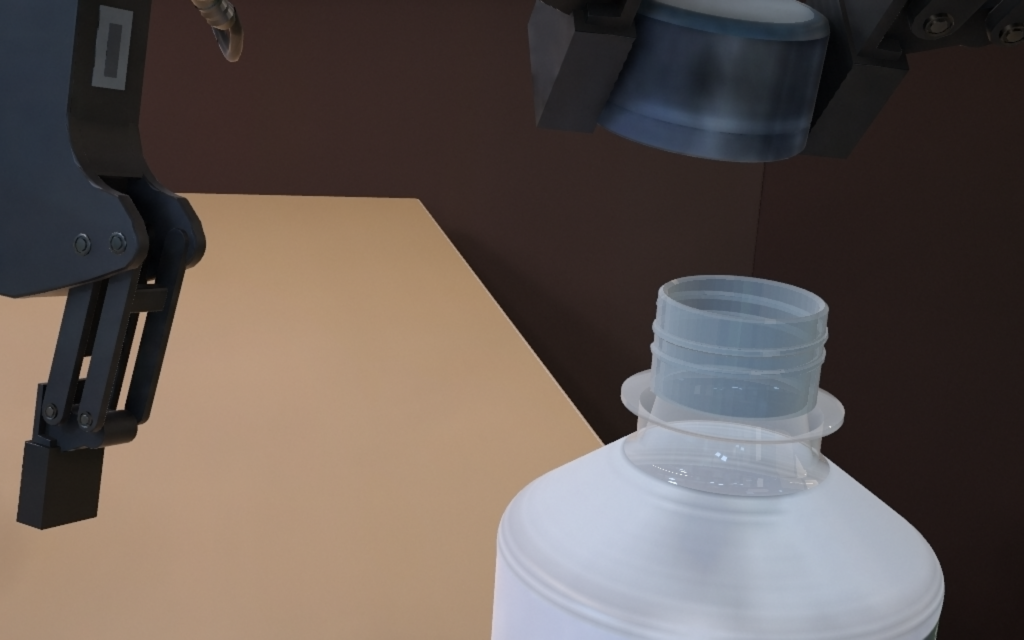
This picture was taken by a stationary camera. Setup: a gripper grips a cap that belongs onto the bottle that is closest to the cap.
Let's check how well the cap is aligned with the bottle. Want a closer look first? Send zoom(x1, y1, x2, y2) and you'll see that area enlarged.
zoom(400, 0, 930, 530)
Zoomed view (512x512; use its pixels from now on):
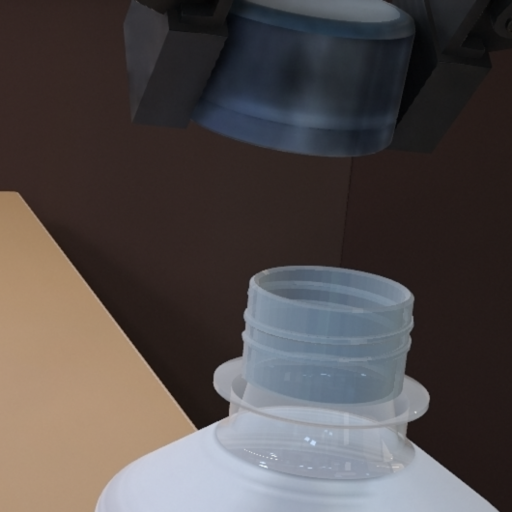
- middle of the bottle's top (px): (331, 286)
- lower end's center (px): (283, 121)
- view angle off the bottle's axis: 75 degrees
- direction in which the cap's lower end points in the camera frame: [-0.15, 0.91, 0.40]
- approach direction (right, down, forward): [-0.06, 0.96, 0.28]
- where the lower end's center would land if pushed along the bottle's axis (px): (266, 291)
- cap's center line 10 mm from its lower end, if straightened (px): (290, 50)

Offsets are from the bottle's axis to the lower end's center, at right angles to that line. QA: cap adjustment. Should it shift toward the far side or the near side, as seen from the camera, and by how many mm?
Far side, 6.8 mm

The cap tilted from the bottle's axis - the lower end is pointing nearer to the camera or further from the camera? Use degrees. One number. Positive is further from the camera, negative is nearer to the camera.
7

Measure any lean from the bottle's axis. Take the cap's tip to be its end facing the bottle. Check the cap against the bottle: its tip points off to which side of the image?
Left

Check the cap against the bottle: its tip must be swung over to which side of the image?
Right
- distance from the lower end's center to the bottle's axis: 11.7 mm
